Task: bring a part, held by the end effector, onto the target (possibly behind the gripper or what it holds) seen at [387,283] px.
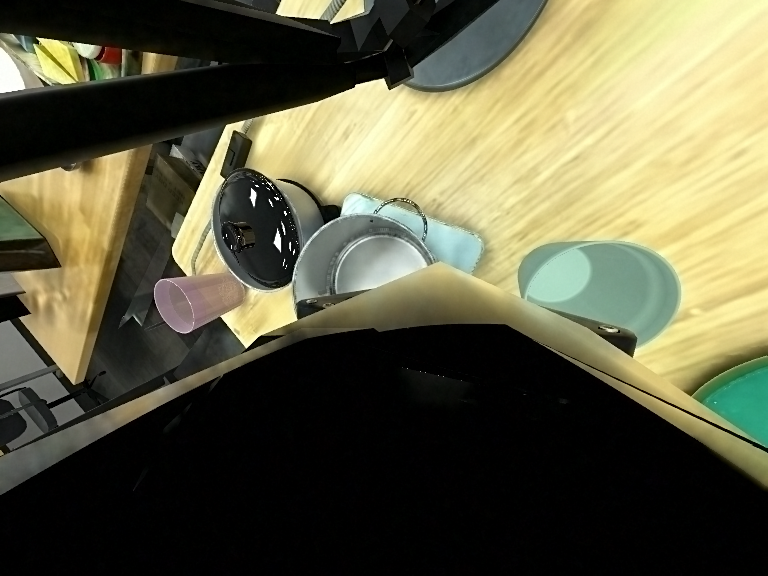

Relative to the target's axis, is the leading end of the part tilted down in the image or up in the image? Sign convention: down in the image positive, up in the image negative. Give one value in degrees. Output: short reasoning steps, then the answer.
Leading end at (381, 286)
10 mm back along its center line: (378, 288)
If it were straight, that would be at (377, 289)
The difference has a component of 1.6 px up in the image
At about 1.01 px/mm, that's 1.6 / 1.01 = 1.6 mm
Its rear end leans asin(1.6 / 10) = 9° that way, so its leading end points down in the image
Answer: 9
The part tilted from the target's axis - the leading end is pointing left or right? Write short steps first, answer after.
Leading end at (381, 286)
10 mm back along its center line: (378, 288)
If it were straight, that would be at (377, 289)
The difference has a component of 0.9 px right
At about 0.99 px/mm, that's 0.9 / 0.99 = 0.9 mm
Its rear end leans asin(0.9 / 10) = 5° that way, so its leading end points left
Answer: Left
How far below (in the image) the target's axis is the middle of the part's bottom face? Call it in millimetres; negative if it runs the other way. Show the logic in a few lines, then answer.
Leading end at (381, 286), target at (387, 283)
Gap along the axis ≈ 20.4 mm
Pushed straight on, it lands at (388, 281)
Its miss has a component of 1.6 px up in the image
Scale that way ≈ 0.9 px/mm
Offset = 1.6 / 0.9 = 1.8 mm
Answer: -1.8
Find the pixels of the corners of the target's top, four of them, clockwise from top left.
(345, 188), (489, 239), (425, 367), (318, 313)
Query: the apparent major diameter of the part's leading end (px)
106
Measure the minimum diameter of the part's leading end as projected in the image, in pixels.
101
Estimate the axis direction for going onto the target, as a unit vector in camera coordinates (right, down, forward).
[0.34, -0.28, 0.90]
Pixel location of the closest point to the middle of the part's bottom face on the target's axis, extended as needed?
(381, 288)
